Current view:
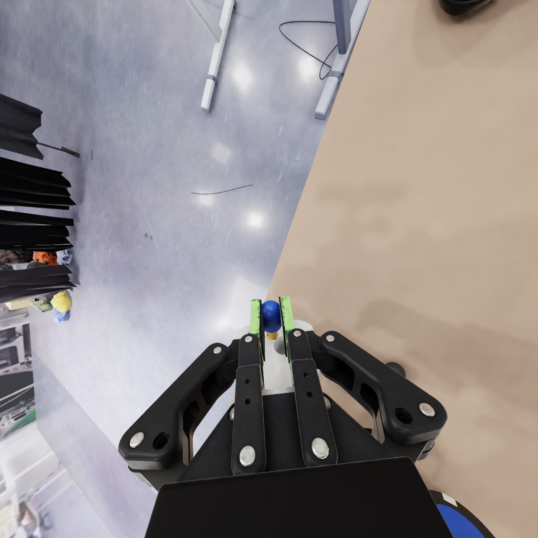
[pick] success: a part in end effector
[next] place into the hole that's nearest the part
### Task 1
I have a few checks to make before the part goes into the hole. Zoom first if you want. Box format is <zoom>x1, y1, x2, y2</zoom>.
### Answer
<zoom>220, 280, 320, 380</zoom>
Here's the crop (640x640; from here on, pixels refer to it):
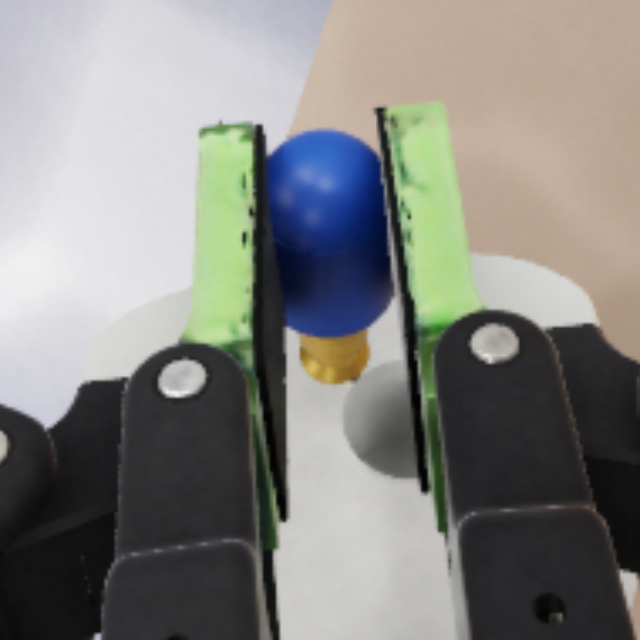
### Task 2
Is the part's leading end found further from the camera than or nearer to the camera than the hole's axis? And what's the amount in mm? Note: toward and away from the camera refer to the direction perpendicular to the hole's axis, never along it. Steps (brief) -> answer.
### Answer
Leading end at (335, 360), hole at (406, 417)
Gap along the axis ≈ 19.2 mm
Pushed straight in, it lands at (339, 433)
Its miss has a component of 15.2 px nearer to the camera
Scale that way ≈ 6.03 px/mm
Offset = 15.2 / 6.03 = 2.5 mm
=> 2.5 mm nearer
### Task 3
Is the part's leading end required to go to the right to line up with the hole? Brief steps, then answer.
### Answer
Leading end at (335, 360), hole at (406, 417)
Gap along the axis ≈ 19.2 mm
Pushed straight in, it lands at (339, 433)
Its miss has a component of 67.7 px to the left
Scale that way ≈ 6.54 px/mm
Offset = 67.7 / 6.54 = 10.4 mm
=> Yes
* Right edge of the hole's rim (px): (471, 416)
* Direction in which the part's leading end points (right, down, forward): [0.05, 0.79, 0.61]
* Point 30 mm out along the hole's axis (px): (407, 298)
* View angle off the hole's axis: 31°
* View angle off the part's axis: 34°
